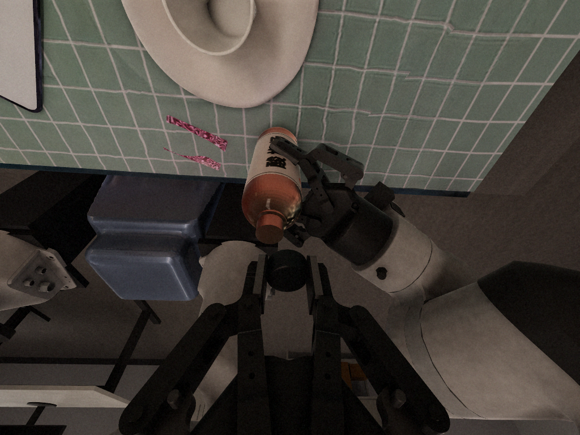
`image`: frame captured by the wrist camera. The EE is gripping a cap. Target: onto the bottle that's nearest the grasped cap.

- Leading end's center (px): (287,263)
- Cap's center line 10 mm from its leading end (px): (287,273)
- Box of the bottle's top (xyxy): [255, 224, 283, 244]
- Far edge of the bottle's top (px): (269,244)
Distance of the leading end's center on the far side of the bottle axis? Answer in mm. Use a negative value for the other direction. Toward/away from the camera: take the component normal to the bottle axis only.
-1
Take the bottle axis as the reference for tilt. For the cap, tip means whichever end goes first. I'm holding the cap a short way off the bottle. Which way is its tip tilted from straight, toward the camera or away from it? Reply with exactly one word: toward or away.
away
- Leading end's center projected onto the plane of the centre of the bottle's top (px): (287,234)
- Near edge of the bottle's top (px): (269,224)
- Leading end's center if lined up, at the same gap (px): (266,263)
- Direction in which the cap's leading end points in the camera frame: [-0.01, -0.58, 0.82]
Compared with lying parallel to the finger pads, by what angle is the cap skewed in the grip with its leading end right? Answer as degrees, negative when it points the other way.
0.6
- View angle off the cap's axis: 47.0 deg
